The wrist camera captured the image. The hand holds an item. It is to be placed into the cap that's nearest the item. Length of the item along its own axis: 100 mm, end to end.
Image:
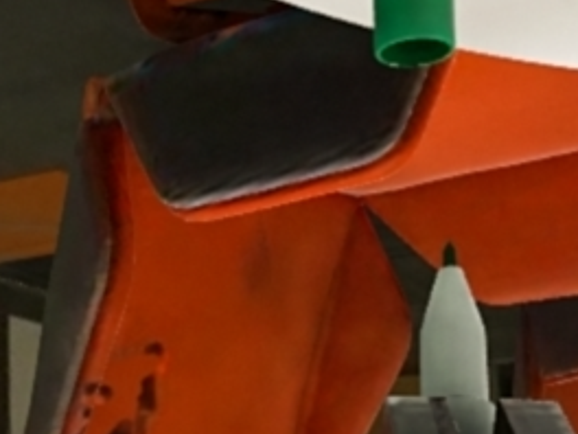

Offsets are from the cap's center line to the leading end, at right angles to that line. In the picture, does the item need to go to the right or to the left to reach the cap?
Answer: It needs to go to the left.

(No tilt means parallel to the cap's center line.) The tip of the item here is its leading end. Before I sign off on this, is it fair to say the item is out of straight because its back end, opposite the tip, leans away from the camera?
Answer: No

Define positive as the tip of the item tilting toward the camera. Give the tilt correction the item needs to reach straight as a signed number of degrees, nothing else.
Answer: 14

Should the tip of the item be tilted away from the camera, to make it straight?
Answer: No

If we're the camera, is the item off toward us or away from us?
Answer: away from us
